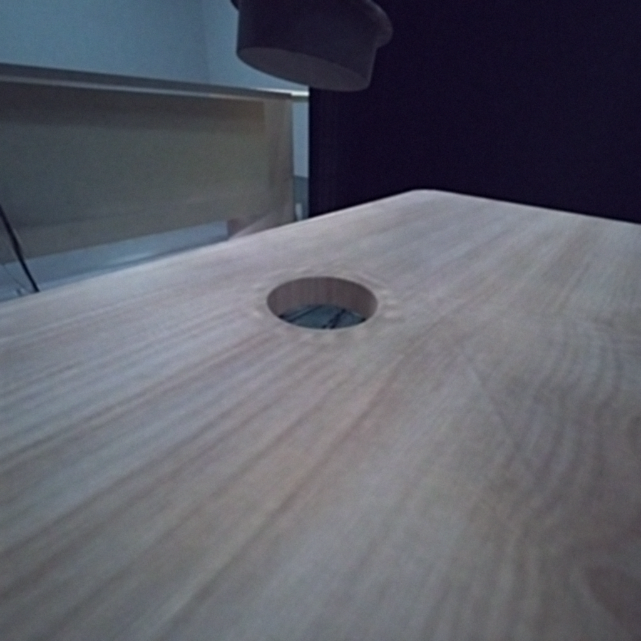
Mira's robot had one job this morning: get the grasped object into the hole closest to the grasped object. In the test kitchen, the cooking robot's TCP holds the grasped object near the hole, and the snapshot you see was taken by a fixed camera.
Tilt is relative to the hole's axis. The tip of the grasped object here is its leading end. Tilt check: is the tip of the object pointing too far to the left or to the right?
left

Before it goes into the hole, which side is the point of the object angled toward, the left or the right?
It's angled toward the left.

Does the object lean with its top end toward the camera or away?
away

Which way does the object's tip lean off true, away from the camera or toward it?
Toward

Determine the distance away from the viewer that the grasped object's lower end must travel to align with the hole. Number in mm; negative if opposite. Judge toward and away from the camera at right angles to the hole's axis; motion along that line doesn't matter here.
-12
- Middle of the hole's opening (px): [322, 298]
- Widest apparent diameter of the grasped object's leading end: 137 px
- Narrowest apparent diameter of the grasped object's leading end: 31 px
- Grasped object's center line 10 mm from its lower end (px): [309, 33]
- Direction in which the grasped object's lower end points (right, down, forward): [-0.18, 0.89, 0.41]
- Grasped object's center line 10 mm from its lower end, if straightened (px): [303, 31]
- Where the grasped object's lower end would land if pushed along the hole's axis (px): [303, 284]
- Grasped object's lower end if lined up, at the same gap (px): [330, 69]
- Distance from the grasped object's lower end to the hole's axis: 15 mm
